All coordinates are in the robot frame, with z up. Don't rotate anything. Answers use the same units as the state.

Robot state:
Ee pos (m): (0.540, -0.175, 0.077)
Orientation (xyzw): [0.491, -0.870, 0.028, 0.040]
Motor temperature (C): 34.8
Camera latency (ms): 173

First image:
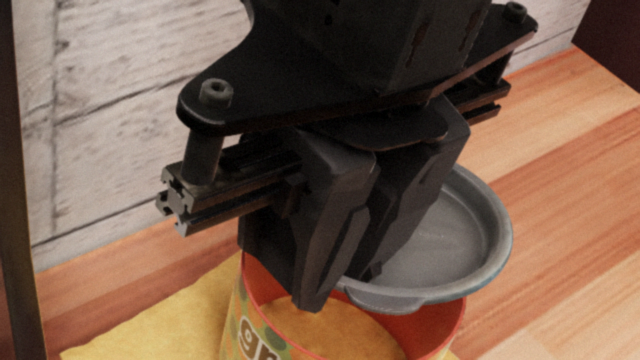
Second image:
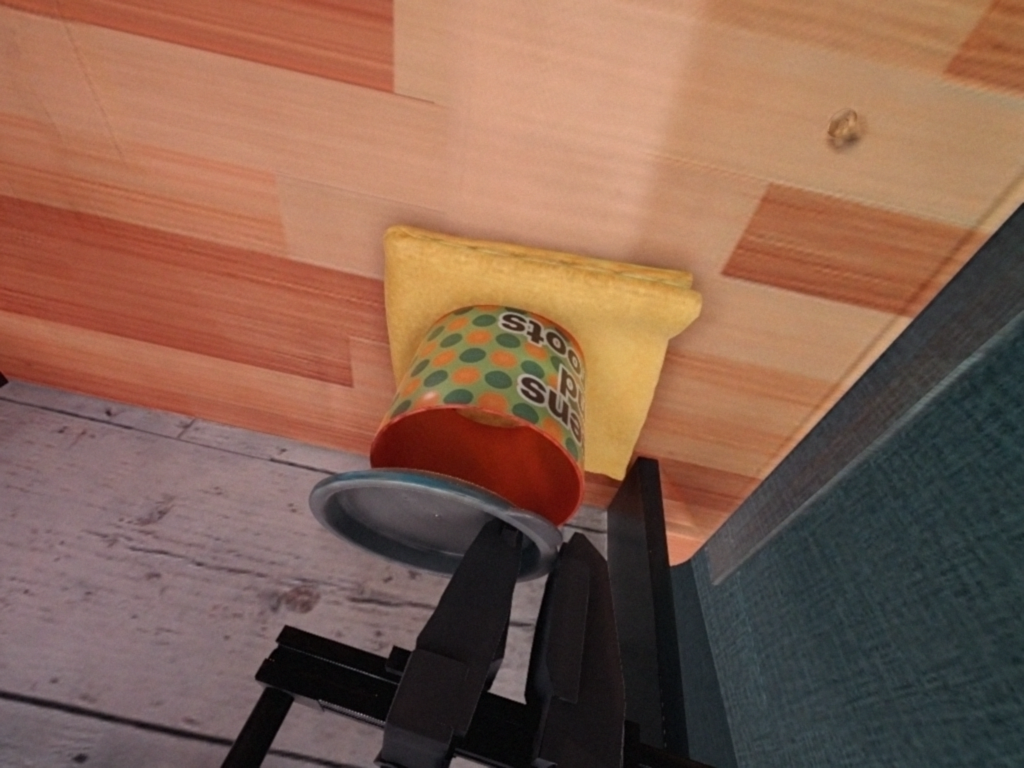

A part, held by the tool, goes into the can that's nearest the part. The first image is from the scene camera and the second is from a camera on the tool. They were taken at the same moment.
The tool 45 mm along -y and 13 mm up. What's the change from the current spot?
(0.000, -0.045, 0.013)

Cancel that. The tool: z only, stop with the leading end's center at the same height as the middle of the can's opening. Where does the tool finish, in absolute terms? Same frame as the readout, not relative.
(0.540, -0.175, 0.064)
